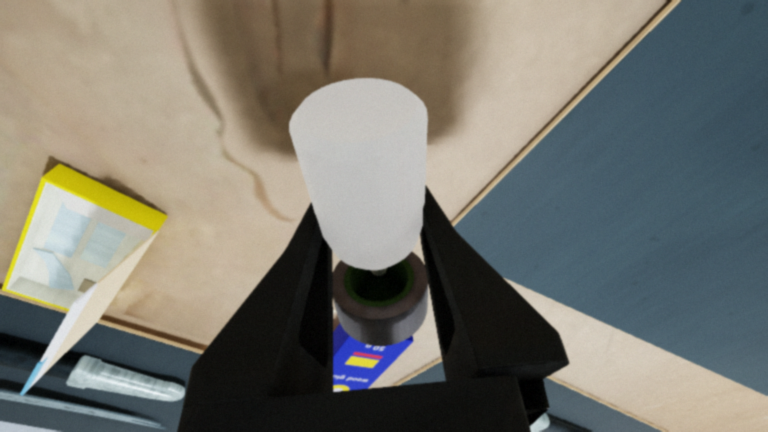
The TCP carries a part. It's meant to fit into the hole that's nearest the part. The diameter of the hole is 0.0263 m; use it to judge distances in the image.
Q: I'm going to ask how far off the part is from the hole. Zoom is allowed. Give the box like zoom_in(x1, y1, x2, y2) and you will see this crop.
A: zoom_in(250, 50, 530, 330)
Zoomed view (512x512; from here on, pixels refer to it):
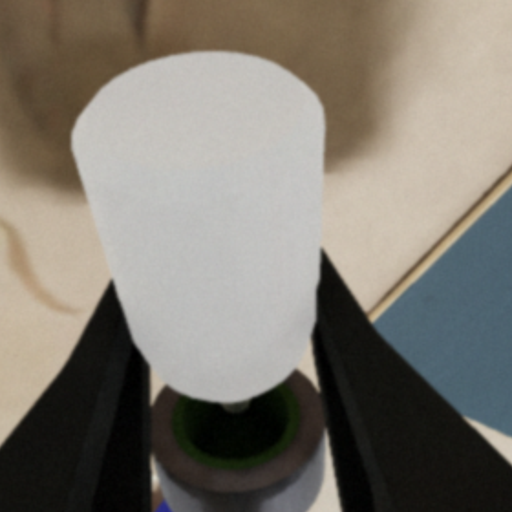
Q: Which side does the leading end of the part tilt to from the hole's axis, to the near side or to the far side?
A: far side
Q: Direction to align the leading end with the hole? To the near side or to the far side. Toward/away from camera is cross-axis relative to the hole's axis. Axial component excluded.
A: near side
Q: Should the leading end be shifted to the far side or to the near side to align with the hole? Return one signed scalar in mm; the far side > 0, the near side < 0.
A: -4
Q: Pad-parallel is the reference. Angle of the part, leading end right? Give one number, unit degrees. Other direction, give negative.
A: -1
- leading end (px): (235, 400)
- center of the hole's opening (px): (235, 415)
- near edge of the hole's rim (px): (241, 459)
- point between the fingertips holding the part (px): (221, 269)
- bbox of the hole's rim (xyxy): [182, 375, 289, 459]
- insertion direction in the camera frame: [0.07, 0.76, 0.65]
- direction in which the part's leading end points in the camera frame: [0.06, 0.67, 0.74]
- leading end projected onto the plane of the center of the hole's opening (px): (235, 402)
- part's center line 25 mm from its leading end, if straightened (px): (227, 327)
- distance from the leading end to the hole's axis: 4 mm
